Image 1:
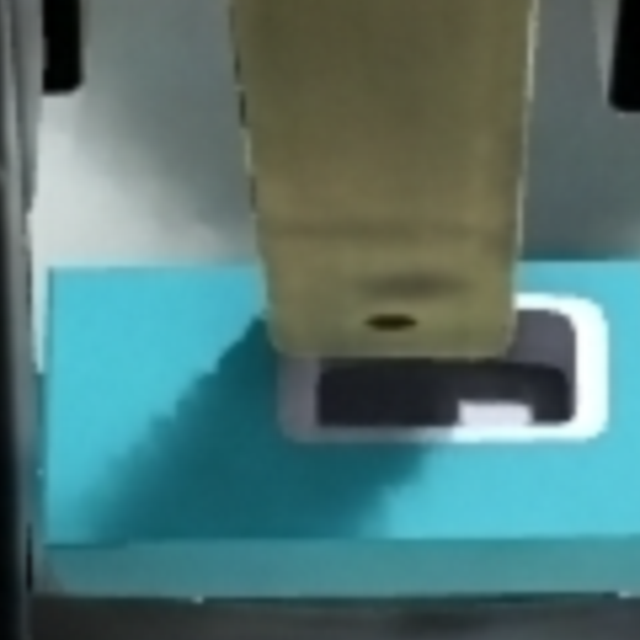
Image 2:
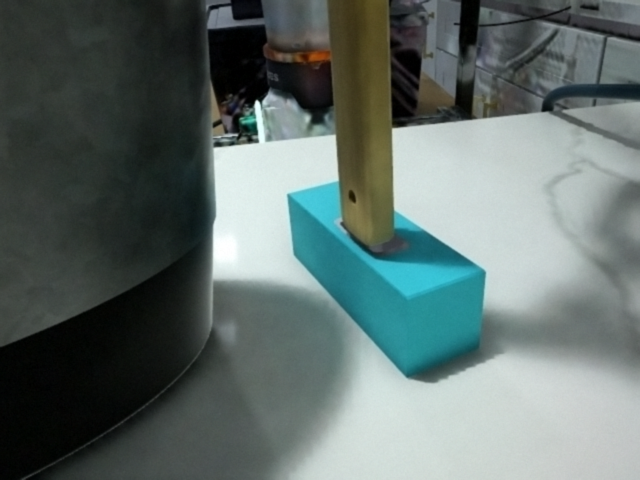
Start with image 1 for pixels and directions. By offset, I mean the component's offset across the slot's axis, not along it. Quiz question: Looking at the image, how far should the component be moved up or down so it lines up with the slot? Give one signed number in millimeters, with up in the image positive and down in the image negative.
-4 mm

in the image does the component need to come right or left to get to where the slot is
right
